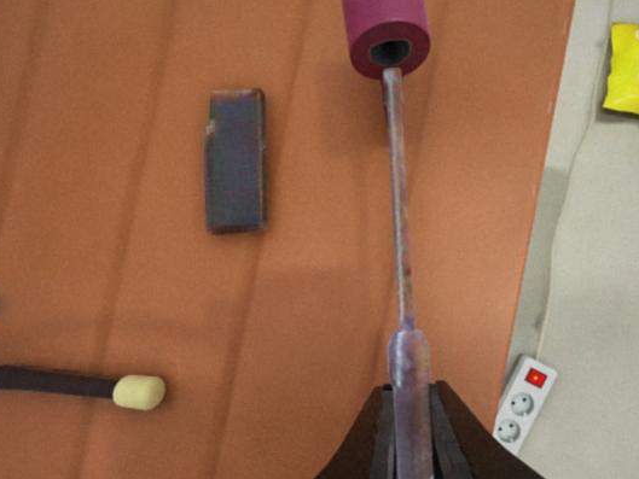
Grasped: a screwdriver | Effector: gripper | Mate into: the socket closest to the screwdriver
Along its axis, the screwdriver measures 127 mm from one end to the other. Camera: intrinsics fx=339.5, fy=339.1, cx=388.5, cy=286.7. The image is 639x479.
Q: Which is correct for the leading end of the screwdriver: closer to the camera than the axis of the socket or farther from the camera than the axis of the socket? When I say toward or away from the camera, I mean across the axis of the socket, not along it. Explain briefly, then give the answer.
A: Leading end at (391, 69), socket at (390, 53)
Gap along the axis ≈ 0.7 mm
Pushed straight in, it lands at (391, 67)
Its miss has a component of 13.3 px farther from the camera
Scale that way ≈ 2.51 px/mm
Offset = 13.3 / 2.51 = 5.3 mm
Answer: Farther

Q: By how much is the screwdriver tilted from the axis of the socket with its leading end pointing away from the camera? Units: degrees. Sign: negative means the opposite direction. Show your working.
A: If it were straight, the screwdriver would be seen about 56° from end-on
It's seen about 56° from end-on
Its tail end leans 56 - 56 = 0°
Answer: 0
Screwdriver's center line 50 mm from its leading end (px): (402, 248)
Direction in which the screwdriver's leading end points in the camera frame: [-0.06, -1.00, 0.02]
